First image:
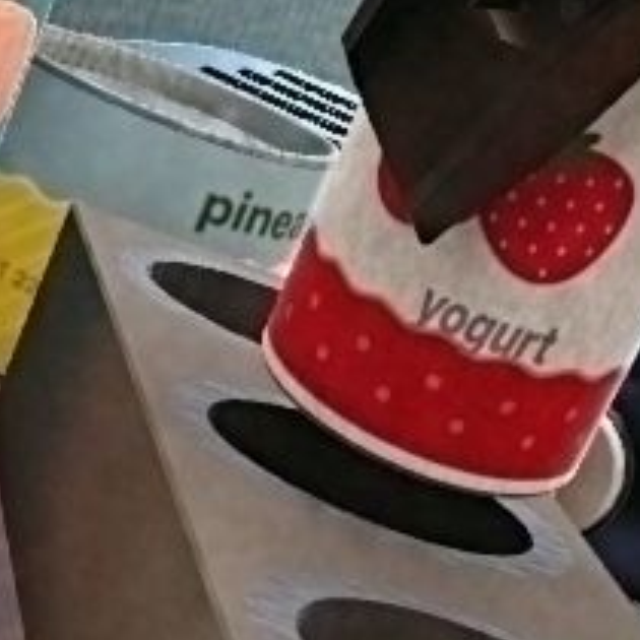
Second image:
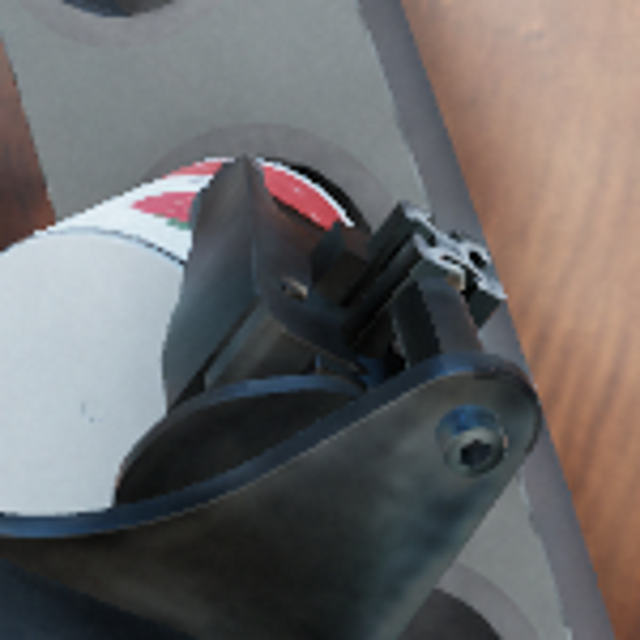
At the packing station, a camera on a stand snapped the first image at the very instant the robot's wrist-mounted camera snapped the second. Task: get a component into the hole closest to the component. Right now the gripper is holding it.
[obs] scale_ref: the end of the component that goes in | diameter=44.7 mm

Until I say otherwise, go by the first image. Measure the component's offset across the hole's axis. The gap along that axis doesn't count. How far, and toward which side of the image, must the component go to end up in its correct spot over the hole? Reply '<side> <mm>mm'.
left 2.0mm
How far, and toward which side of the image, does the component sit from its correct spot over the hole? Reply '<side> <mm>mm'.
right 2.0mm
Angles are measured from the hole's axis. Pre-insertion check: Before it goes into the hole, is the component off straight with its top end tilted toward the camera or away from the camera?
Its top end is tilted 12° toward the camera.
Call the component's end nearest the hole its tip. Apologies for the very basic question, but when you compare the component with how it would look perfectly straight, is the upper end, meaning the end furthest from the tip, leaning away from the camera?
No
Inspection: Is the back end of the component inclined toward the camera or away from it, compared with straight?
The back end is inclined 12° toward the camera.
